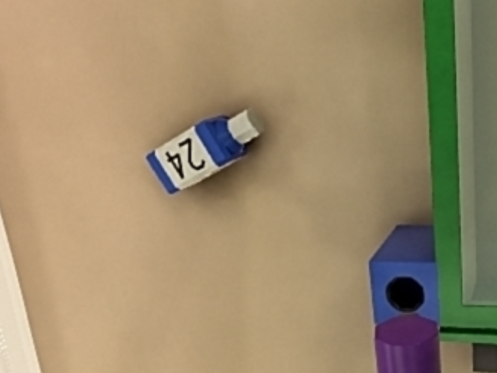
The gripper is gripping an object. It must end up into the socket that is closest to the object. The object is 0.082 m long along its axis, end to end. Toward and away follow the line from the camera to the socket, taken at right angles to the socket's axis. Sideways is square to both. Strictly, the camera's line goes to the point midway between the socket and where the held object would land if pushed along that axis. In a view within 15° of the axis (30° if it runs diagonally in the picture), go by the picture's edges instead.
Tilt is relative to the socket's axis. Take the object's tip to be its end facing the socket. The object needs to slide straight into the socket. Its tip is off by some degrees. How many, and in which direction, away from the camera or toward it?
6 degrees, away from the camera.
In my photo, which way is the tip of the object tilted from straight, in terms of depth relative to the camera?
Away from the camera
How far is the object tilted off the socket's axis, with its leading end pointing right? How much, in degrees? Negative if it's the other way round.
-12
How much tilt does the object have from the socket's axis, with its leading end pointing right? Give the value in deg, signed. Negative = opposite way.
-12
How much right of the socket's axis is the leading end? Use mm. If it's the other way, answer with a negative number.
6
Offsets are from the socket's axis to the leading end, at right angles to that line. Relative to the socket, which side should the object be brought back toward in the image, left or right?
Left
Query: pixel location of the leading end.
(408,320)
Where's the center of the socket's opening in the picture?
(405,294)
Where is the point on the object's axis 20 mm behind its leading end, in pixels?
(410,345)
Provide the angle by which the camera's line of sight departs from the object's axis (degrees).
26°
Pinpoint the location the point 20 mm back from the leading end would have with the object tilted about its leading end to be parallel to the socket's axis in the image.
(396,345)
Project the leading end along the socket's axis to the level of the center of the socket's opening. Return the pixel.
(418,299)
